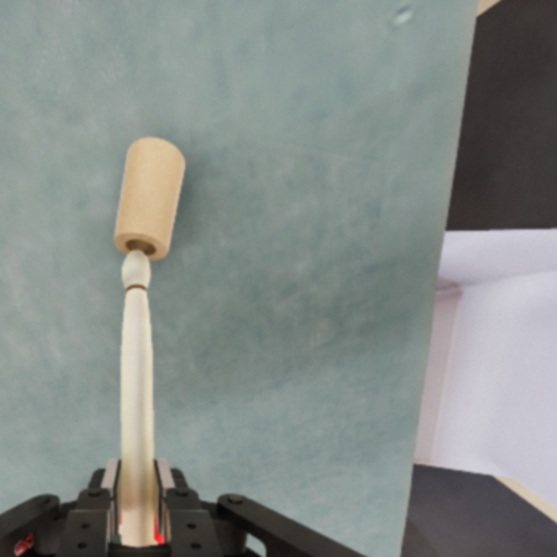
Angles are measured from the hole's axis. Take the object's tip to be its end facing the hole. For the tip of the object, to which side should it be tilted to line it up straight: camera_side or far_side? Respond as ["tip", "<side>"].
["tip", "camera_side"]

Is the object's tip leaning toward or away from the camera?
It's leaning away from the camera.

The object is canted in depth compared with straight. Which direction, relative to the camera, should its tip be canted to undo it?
Toward the camera

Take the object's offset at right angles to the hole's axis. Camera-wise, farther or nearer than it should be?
Farther

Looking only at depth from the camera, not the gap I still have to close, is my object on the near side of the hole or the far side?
It's on the far side.

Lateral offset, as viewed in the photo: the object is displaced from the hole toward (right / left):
Left

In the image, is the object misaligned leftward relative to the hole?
Yes

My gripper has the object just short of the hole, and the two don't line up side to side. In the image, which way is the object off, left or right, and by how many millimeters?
Left, 2.0 mm

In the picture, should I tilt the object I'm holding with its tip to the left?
No

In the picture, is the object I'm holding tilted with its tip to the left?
Yes
